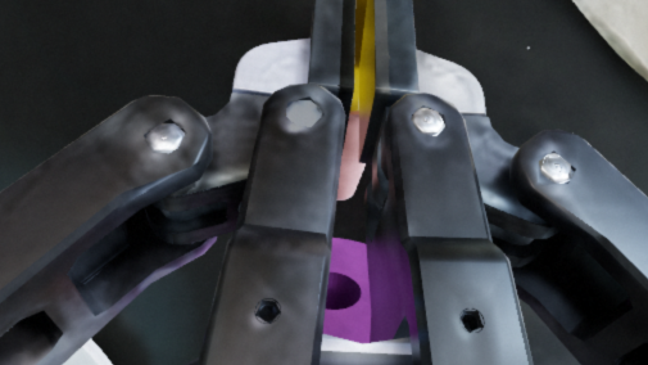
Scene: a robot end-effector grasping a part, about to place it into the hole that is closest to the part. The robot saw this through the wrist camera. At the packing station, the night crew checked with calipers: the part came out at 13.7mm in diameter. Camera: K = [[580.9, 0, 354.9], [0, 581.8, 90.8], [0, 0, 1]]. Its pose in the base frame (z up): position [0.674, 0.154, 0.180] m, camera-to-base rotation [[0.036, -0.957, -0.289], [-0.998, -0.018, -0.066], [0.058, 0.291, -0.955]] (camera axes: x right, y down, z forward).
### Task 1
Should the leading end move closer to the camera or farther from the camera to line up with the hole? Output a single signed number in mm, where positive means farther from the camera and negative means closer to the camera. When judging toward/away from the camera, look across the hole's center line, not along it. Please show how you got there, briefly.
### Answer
Leading end at (335, 195), hole at (331, 289)
Gap along the axis ≈ 25.1 mm
Pushed straight in, it lands at (324, 288)
Its miss has a component of 0.2 px farther from the camera
Scale that way ≈ 2.52 px/mm
Offset = 0.2 / 2.52 = 0.1 mm
=> -0.1

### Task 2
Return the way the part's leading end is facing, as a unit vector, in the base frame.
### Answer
[-1.00, 0.08, -0.02]

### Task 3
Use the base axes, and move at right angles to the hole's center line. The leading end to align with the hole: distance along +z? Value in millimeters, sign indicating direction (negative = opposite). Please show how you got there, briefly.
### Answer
Move right ≈ 1.6 mm, along [-0.08, -0.99, 0.08]
Move farther from the camera ≈ -0.1 mm, along [-0.01, -0.08, -1.00]
z: 1.6 × 0.08 + -0.1 × -1.0 = 0.2 mm
=> 0.2

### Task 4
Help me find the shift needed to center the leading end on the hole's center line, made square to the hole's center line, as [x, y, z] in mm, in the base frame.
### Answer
[-0.1, -1.6, 0.2]

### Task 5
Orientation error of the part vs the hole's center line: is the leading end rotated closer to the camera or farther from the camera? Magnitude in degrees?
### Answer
farther, 1°

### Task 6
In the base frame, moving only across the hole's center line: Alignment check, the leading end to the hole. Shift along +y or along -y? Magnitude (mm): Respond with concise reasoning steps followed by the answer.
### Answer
Move right ≈ 1.6 mm, along [-0.08, -0.99, 0.08]
Move farther from the camera ≈ -0.1 mm, along [-0.01, -0.08, -1.00]
y: 1.6 × -0.99 + -0.1 × -0.08 = -1.6 mm
=> -y, 1.6 mm

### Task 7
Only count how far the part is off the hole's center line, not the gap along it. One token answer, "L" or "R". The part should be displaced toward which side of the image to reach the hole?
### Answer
R

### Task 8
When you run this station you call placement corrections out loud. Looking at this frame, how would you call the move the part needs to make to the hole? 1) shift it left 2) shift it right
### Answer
2

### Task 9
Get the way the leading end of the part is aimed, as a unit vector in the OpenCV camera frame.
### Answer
[-0.11, 0.95, 0.30]

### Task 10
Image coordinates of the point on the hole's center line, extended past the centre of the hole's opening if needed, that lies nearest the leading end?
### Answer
(341, 196)
